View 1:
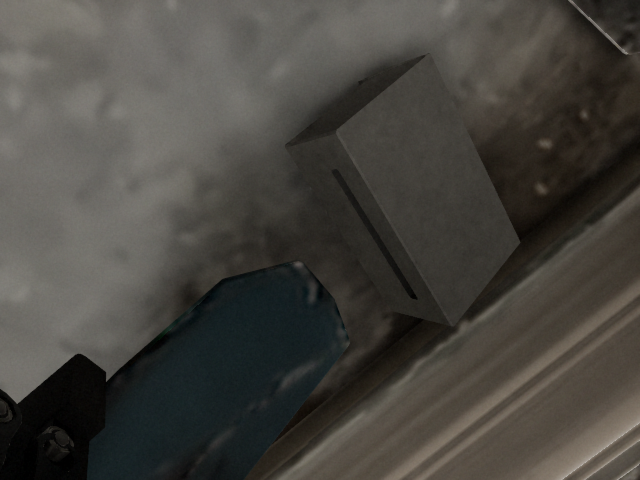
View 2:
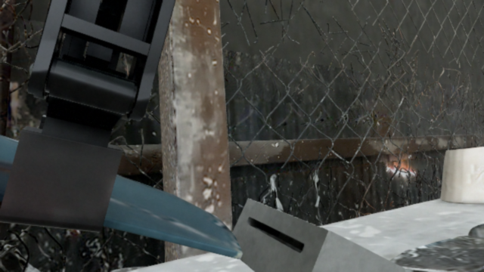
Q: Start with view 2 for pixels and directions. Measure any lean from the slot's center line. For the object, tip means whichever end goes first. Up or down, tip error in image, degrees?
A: Up 5°

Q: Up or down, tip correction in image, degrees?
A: Down 5°

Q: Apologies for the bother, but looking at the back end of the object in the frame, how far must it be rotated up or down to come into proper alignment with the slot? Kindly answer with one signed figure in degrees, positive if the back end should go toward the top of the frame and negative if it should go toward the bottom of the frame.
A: +5°

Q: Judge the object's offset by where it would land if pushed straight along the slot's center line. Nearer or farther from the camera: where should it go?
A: farther

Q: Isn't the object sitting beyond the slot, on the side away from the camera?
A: No

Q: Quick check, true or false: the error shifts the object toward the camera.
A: True

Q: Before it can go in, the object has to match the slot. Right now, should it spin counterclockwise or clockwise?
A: counterclockwise

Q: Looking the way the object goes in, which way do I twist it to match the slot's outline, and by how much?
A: Counterclockwise, 10°

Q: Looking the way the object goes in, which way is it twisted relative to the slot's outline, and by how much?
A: Clockwise, 10°

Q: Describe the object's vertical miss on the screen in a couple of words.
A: Too far down

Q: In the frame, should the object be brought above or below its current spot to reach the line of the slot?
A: Above

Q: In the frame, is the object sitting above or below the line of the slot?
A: Below

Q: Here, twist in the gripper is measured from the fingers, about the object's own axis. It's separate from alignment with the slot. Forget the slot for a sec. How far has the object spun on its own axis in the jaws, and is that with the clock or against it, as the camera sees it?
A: 6 degrees with the clock

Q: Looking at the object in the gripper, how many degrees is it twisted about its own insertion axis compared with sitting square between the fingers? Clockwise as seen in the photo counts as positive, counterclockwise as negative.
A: 6°

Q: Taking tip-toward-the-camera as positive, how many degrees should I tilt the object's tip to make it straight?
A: 2 degrees

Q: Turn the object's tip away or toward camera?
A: toward
